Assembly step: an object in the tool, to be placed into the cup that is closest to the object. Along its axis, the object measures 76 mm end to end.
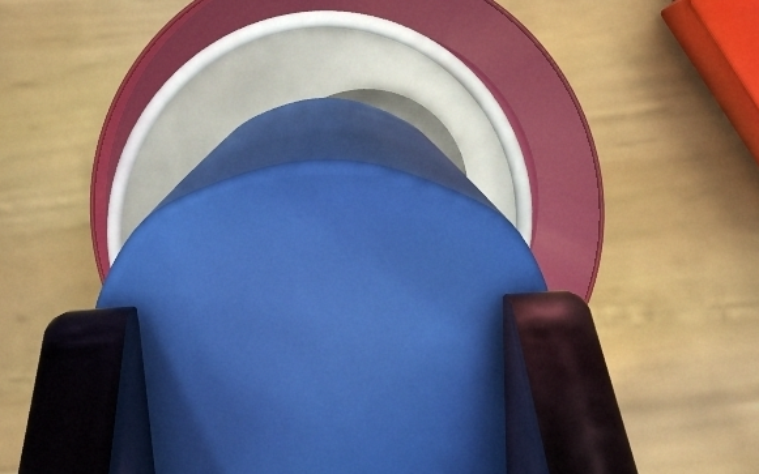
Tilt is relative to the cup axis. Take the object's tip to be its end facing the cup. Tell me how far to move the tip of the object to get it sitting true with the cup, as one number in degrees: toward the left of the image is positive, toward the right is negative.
-9°
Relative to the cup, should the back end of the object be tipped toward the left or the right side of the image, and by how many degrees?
Toward the left side, 9 degrees
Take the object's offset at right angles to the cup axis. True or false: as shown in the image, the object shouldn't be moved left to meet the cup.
False
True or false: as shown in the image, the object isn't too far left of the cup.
True
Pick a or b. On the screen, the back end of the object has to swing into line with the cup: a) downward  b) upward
b
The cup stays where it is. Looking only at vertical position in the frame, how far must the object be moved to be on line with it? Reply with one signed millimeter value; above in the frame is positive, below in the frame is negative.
-5.1 mm
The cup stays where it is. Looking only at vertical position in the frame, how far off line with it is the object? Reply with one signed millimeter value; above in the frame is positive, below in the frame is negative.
+5.1 mm
